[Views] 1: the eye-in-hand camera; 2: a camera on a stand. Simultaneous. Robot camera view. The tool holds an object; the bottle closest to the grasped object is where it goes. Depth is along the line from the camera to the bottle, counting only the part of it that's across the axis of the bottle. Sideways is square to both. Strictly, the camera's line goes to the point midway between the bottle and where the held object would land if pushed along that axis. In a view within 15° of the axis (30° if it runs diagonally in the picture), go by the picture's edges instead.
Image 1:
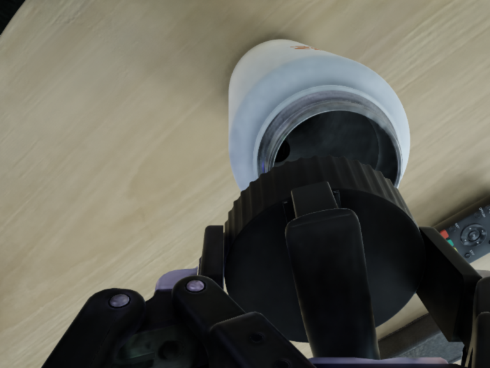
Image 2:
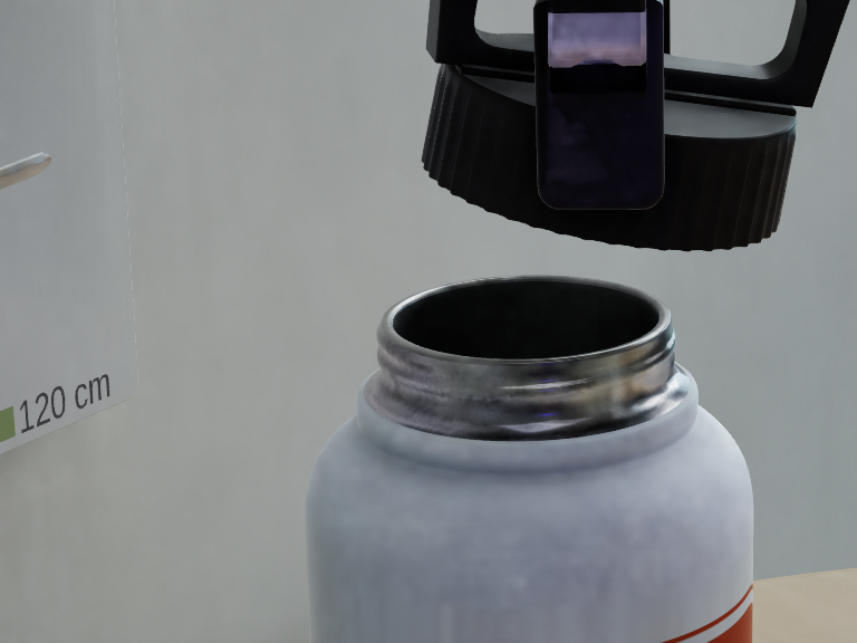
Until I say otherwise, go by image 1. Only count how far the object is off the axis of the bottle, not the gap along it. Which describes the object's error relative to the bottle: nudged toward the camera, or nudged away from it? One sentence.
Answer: It's nudged away from the camera.
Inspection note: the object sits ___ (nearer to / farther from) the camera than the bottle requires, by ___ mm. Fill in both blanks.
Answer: Farther from, 6.9 mm
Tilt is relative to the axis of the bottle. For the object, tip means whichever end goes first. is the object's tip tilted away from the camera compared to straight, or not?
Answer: no
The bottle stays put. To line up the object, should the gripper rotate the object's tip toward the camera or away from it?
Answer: Rotate the tip 9.5° away from the camera.
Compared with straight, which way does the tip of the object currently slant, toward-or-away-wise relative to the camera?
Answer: Toward the camera
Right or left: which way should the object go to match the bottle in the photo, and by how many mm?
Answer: Right, 19.0 mm
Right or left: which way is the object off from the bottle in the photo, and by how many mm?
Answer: Left, 19.0 mm
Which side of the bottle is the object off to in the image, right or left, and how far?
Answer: Left, 19.0 mm
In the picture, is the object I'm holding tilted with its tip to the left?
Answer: No
